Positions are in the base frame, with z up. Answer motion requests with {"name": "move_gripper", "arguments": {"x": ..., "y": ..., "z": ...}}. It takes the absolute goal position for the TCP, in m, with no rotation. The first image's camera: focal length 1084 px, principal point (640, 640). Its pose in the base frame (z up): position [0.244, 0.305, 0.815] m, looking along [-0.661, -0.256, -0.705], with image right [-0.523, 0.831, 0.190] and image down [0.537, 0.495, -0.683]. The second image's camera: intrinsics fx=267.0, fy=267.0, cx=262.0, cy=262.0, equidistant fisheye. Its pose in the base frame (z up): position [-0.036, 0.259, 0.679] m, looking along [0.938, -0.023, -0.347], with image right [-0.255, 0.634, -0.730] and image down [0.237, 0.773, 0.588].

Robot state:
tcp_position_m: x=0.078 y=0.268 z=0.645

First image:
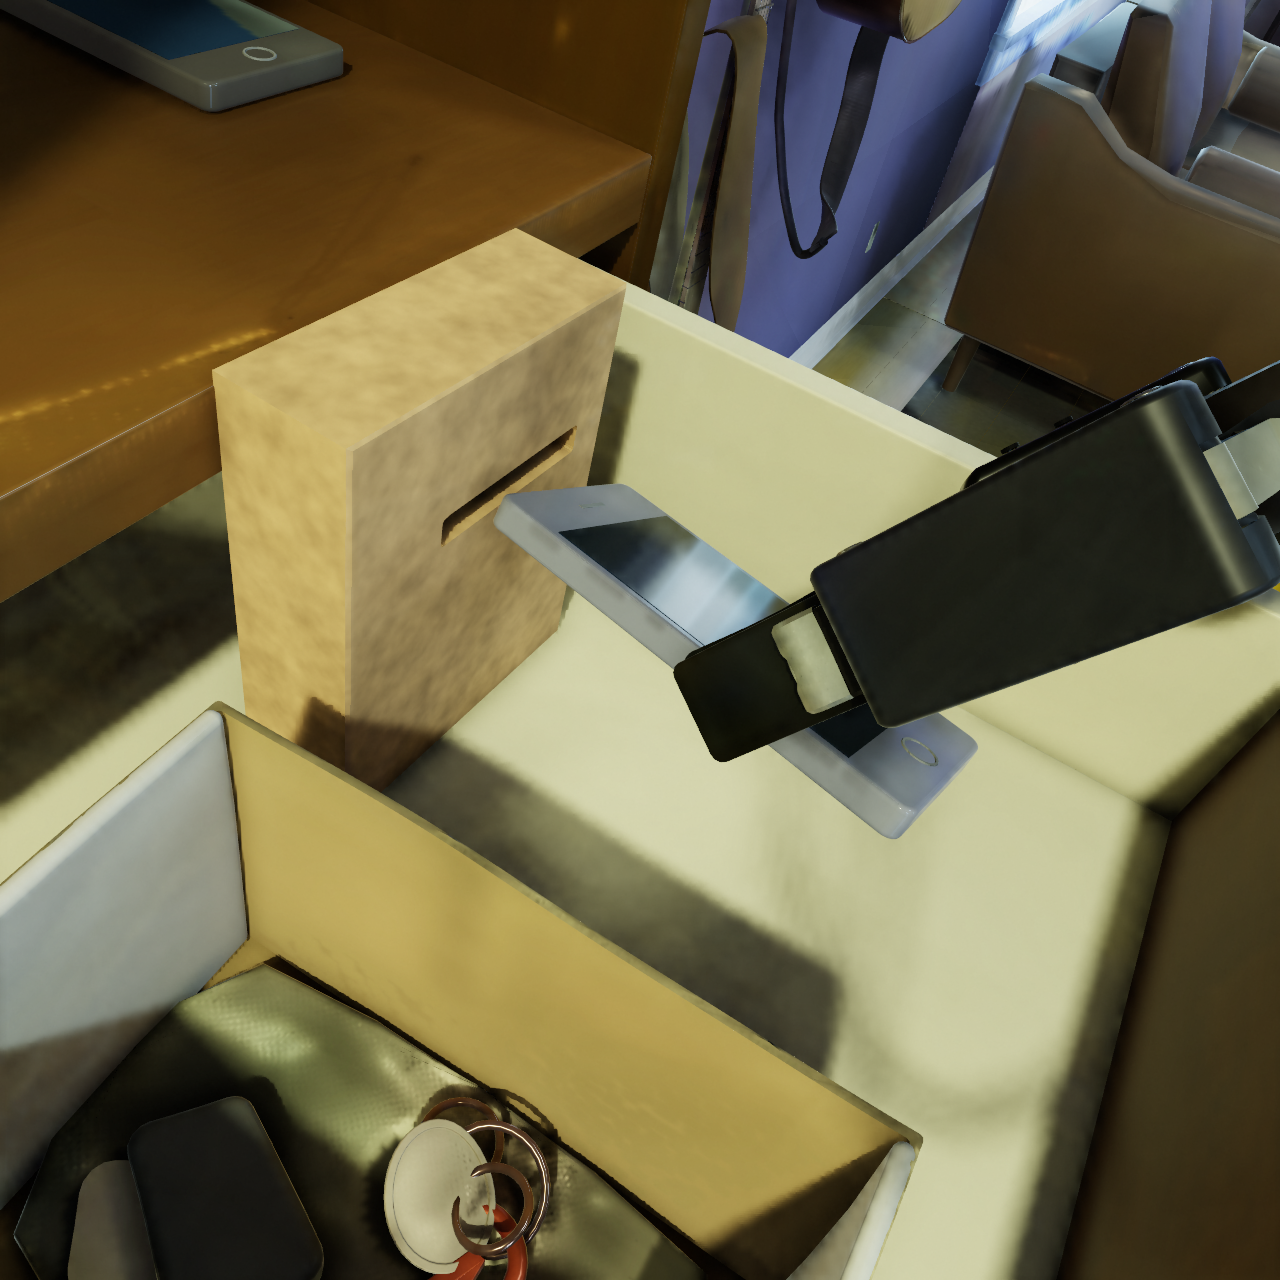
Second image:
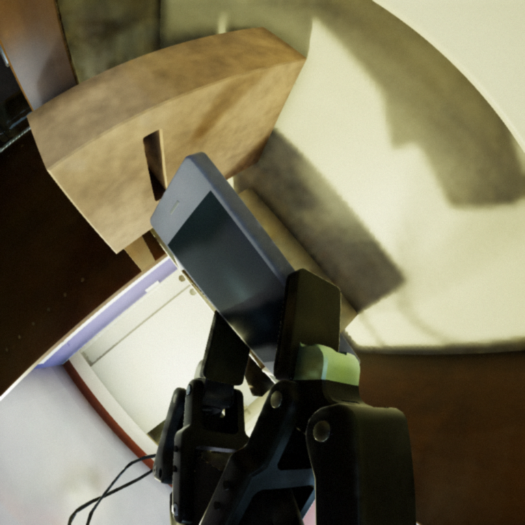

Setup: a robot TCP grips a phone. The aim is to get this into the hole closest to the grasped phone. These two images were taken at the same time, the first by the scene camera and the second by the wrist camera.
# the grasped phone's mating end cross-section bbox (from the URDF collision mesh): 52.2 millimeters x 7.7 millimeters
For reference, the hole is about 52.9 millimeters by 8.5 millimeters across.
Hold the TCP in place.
{"name": "move_gripper", "arguments": {"x": 0.078, "y": 0.268, "z": 0.645}}

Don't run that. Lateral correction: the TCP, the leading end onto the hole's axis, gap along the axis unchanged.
{"name": "move_gripper", "arguments": {"x": 0.080, "y": 0.268, "z": 0.644}}
